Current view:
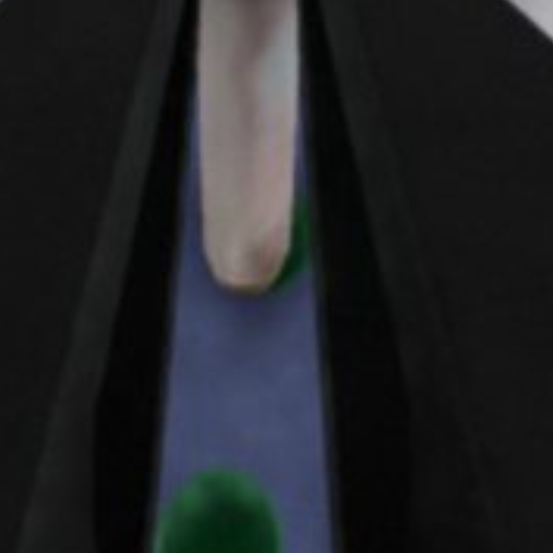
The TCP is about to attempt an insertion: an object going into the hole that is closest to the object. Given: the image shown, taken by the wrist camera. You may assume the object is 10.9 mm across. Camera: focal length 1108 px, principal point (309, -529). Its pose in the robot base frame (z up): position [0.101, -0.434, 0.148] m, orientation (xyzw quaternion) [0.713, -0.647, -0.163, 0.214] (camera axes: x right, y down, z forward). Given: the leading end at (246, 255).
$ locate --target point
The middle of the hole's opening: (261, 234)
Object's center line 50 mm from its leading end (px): (249, 6)
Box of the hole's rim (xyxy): [213, 183, 309, 290]
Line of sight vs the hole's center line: 24°
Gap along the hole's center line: 1.8 mm
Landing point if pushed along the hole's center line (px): (247, 262)

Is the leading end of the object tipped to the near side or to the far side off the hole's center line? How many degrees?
Near side, 2°

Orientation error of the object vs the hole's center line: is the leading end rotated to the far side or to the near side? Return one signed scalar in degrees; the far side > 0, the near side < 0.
-2

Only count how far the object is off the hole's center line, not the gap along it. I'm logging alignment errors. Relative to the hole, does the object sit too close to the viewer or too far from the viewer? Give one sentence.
It sits too close to the viewer.

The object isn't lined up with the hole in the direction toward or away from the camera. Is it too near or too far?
Too near

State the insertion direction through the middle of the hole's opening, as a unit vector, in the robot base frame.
[-0.99, -0.10, 0.00]

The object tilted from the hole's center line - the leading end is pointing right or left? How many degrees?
Left, 2°

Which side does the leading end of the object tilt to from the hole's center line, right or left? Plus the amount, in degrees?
Left, 2°

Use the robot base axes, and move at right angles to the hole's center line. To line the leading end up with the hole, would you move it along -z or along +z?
-z

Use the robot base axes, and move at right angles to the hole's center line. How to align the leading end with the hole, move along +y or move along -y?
-y

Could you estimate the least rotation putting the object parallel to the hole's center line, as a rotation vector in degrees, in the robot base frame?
[0, -2, 1]
